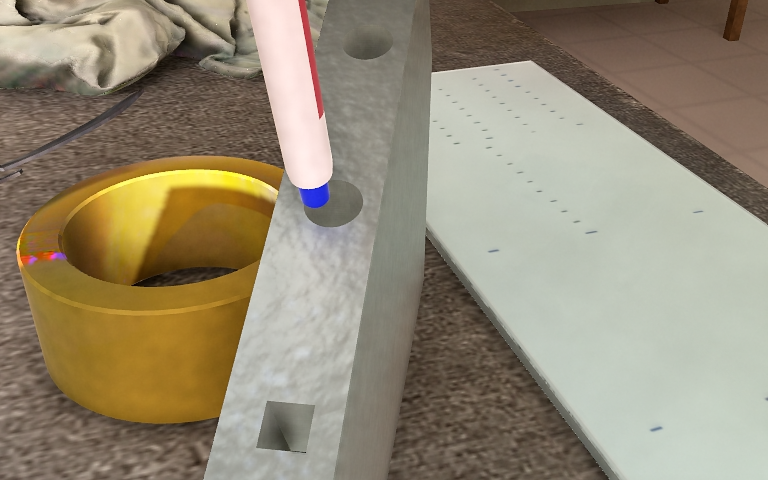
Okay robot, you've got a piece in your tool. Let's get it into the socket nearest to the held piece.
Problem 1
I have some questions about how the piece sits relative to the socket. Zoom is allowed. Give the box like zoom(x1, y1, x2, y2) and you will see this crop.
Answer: zoom(210, 60, 430, 280)
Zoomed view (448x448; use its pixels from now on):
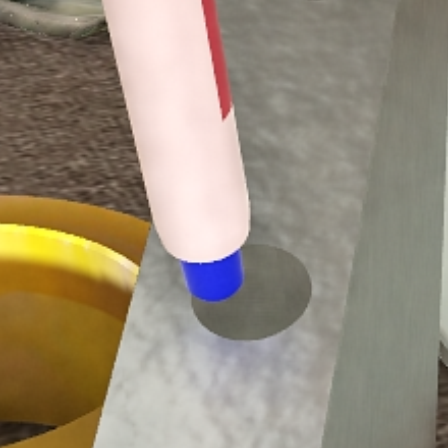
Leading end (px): [215, 283]
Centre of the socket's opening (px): [251, 291]
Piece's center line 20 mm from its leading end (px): [189, 153]
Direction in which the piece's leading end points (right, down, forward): [0.08, 0.65, 0.76]
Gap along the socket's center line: 2.8 mm
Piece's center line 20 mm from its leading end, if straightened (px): [186, 165]
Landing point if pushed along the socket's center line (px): [219, 298]
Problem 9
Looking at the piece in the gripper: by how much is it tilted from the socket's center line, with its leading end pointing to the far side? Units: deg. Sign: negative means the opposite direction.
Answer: -4.9
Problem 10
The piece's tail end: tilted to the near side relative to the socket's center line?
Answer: No
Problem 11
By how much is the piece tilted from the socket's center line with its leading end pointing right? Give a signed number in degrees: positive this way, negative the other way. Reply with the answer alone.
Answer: -1.7
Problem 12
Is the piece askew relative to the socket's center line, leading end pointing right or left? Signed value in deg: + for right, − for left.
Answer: -1.7
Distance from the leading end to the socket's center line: 3.7 mm
